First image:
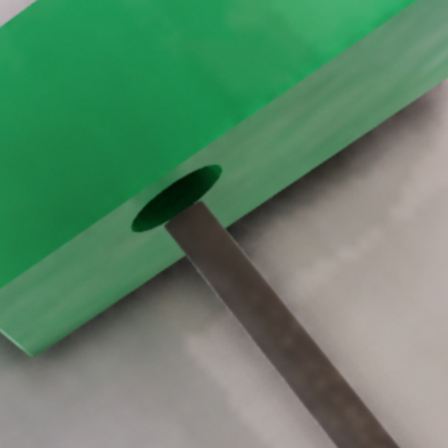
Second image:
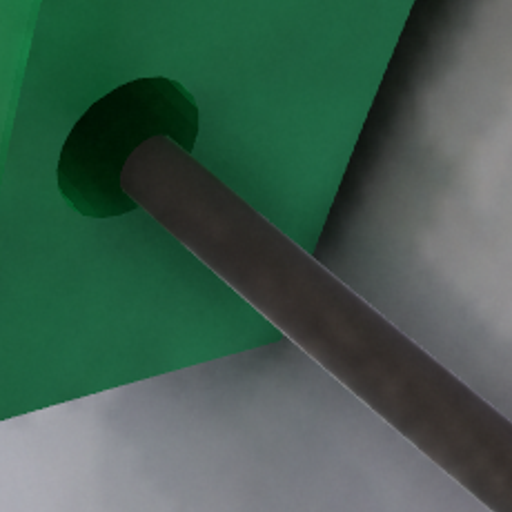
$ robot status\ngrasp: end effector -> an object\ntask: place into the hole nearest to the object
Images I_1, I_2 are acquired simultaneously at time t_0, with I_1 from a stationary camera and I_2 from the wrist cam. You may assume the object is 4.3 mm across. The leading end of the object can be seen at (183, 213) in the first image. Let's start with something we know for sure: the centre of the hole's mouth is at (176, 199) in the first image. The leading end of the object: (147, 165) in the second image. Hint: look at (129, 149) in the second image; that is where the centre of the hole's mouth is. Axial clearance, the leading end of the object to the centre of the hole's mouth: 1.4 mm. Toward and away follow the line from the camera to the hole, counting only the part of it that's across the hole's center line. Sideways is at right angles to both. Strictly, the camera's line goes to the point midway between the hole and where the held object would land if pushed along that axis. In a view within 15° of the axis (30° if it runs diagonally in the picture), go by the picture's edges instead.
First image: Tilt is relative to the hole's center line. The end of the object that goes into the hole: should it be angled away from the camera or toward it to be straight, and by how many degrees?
Away from the camera, 8°
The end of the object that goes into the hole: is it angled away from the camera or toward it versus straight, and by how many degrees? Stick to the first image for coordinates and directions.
Toward the camera, 8°
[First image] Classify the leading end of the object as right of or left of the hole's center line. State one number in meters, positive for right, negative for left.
-0.0004
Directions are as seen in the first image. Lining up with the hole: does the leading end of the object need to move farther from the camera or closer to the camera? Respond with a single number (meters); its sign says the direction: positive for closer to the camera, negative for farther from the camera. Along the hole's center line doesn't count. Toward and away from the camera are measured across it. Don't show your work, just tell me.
+0.0006
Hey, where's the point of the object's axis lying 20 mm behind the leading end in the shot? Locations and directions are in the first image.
(321, 388)
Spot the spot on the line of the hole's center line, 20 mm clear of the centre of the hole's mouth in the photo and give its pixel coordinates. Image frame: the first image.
(317, 368)
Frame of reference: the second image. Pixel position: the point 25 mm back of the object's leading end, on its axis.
(444, 418)
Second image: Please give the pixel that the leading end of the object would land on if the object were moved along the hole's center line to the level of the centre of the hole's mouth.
(136, 152)
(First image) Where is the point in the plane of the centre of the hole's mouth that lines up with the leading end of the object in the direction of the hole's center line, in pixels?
(174, 202)
